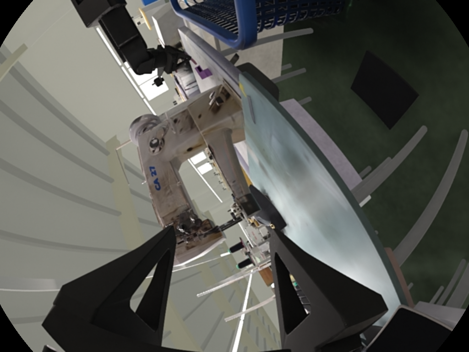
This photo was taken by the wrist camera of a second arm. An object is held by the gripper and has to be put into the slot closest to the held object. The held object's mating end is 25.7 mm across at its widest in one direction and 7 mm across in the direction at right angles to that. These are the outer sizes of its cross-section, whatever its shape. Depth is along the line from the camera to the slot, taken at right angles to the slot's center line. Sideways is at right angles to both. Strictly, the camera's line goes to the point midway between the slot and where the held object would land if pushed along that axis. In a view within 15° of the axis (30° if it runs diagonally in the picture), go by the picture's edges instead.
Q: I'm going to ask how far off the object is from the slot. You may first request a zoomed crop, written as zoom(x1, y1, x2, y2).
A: zoom(140, 0, 240, 100)
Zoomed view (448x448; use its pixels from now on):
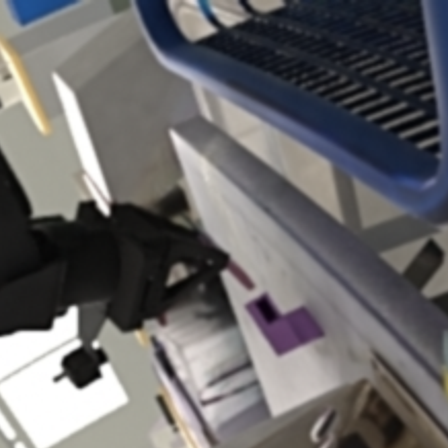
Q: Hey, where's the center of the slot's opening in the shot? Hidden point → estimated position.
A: (266,310)
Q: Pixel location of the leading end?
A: (249,284)
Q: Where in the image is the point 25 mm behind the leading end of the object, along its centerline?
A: (235,269)
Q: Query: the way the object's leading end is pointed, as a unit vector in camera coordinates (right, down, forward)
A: [0.30, 0.00, 0.95]
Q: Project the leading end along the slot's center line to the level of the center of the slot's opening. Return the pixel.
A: (265,308)
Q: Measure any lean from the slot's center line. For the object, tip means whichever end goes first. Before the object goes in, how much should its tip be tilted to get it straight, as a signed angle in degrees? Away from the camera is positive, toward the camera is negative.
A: -2°
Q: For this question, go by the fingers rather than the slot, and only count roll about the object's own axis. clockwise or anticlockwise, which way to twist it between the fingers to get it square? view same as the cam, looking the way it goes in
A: anticlockwise
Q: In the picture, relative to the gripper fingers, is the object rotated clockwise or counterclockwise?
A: It's rotated clockwise.
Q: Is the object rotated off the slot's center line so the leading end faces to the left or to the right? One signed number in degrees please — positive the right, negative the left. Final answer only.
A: +7
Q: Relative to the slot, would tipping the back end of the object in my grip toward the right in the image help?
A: Yes
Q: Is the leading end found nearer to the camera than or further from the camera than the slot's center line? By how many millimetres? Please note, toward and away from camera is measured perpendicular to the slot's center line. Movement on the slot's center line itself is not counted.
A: Unclear from this view: somewhere between 4 mm nearer and 7 mm further. I'd look again from closer, or from another side.
